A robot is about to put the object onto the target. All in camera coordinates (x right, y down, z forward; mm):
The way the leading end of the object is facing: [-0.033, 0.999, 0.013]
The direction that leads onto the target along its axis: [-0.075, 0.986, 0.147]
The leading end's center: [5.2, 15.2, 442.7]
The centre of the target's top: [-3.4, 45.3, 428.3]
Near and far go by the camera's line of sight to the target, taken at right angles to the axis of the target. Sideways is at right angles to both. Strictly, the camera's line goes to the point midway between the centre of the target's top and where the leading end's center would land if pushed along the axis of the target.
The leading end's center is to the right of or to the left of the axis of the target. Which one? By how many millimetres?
6.2 mm right
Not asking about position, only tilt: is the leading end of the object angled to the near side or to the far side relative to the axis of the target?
near side
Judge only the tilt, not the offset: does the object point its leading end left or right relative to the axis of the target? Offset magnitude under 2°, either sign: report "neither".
right
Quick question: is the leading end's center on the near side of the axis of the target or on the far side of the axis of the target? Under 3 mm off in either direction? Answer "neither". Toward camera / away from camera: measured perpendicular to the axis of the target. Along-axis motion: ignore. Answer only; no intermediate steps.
far side
